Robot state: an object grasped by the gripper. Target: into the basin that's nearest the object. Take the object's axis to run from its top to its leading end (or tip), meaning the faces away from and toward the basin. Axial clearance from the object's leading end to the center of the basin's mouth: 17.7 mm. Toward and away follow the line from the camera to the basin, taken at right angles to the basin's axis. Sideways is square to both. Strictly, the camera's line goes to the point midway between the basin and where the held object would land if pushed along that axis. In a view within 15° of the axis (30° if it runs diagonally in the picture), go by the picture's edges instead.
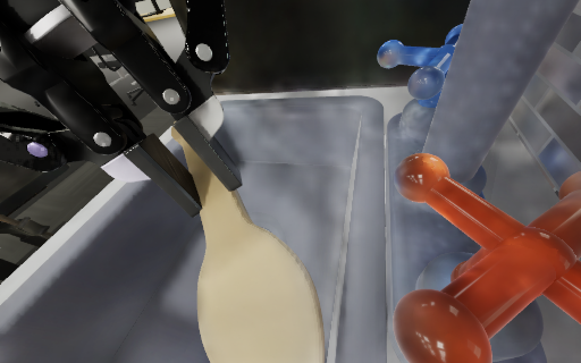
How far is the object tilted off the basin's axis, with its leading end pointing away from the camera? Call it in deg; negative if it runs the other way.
6
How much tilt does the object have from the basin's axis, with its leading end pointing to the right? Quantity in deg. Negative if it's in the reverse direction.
13
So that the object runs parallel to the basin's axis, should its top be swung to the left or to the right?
right
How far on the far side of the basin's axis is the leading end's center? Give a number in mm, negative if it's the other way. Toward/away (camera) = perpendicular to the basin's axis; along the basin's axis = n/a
-24
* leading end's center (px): [220, 207]
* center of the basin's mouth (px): [229, 194]
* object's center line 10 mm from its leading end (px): [208, 198]
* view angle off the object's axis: 42°
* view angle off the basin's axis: 47°
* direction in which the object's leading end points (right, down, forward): [0.30, 0.49, 0.82]
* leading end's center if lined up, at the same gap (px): [217, 175]
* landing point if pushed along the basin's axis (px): [233, 225]
